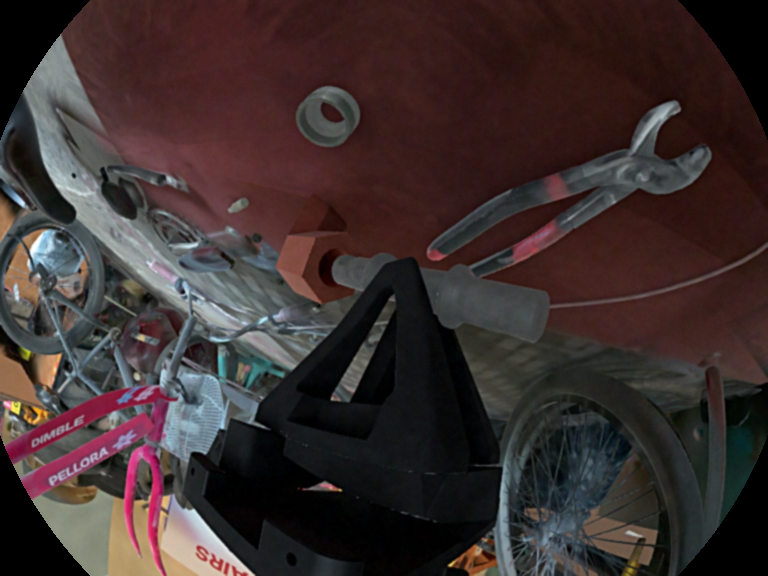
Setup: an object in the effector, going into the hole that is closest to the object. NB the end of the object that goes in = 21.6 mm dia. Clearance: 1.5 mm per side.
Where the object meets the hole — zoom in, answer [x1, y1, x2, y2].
[250, 150, 490, 390]
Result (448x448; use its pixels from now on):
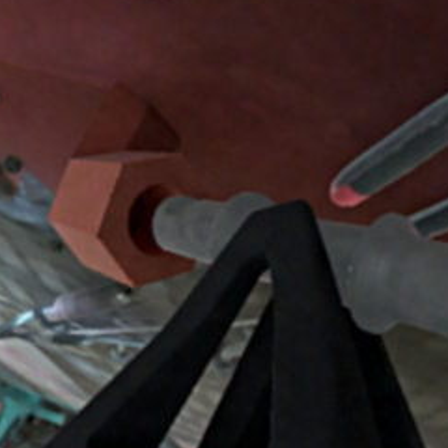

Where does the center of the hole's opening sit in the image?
(159, 220)

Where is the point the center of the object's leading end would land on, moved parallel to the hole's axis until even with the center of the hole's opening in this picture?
(136, 214)

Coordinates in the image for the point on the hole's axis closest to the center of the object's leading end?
(199, 229)

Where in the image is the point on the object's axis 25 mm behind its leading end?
(229, 236)

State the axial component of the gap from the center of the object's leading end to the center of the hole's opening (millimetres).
22

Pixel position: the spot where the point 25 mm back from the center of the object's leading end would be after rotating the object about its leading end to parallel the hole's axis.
(229, 236)

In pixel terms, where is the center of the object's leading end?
(174, 223)

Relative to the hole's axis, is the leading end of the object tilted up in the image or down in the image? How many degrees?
0°

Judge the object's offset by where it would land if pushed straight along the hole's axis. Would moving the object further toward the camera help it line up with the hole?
No

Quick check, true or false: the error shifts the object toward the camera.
True
